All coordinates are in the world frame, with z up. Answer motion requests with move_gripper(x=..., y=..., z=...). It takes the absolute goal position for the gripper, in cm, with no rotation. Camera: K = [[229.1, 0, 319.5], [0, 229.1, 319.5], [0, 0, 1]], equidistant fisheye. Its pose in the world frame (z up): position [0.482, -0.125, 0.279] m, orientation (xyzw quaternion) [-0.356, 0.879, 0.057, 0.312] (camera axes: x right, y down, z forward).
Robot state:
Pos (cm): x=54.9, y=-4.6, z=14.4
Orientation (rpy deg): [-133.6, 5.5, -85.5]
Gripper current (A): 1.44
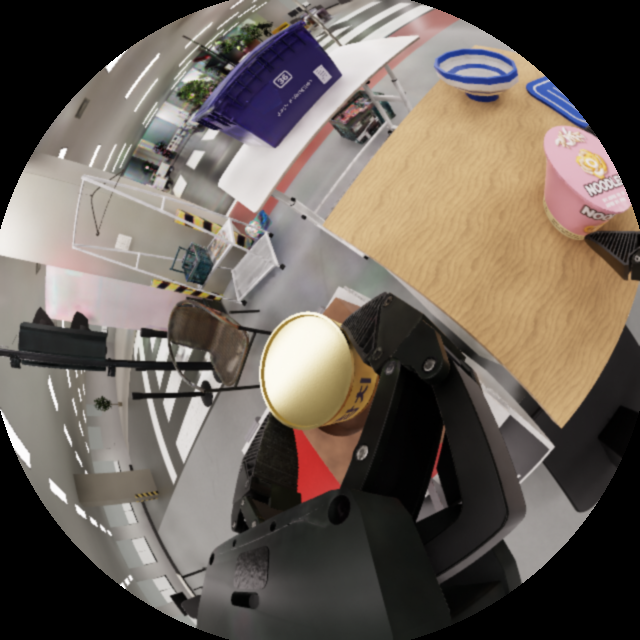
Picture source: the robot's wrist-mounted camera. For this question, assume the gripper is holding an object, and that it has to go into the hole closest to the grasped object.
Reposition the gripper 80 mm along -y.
move_gripper(x=54.9, y=-12.6, z=14.4)

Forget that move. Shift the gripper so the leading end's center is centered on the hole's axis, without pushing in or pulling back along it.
move_gripper(x=54.1, y=-3.0, z=14.4)
